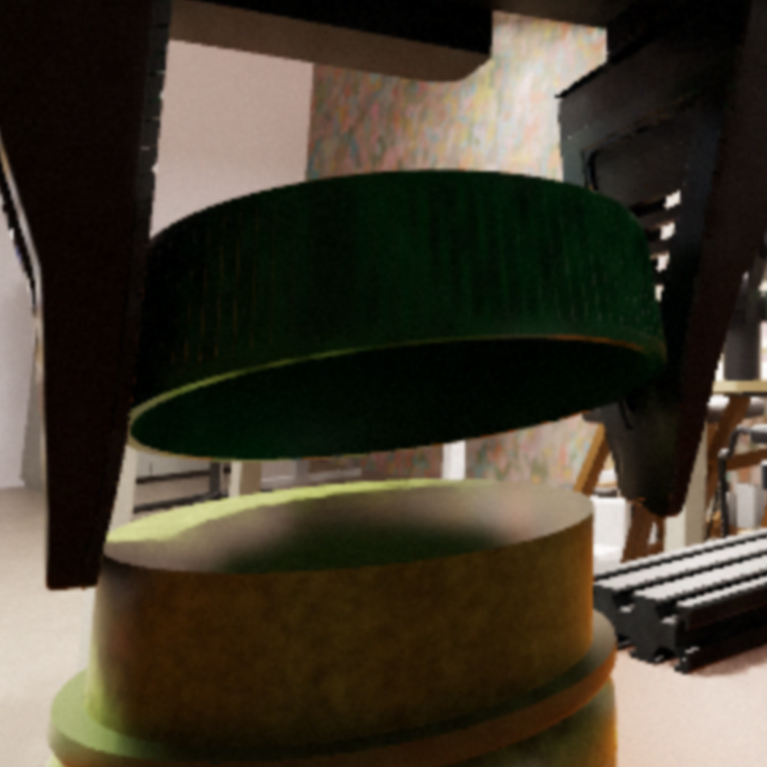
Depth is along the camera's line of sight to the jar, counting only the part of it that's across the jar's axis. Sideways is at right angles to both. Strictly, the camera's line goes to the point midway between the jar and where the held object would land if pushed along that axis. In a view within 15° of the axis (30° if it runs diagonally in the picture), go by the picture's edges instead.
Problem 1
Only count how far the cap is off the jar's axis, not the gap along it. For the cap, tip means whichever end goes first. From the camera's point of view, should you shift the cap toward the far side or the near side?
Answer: The far side

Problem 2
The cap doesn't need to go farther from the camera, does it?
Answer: Yes, it does.

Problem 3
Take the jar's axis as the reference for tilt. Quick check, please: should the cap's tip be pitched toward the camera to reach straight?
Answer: No

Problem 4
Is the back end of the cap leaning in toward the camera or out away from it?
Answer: away

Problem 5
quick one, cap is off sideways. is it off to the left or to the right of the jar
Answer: to the right

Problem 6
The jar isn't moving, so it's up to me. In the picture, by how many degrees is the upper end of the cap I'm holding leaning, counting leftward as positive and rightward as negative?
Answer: 5°
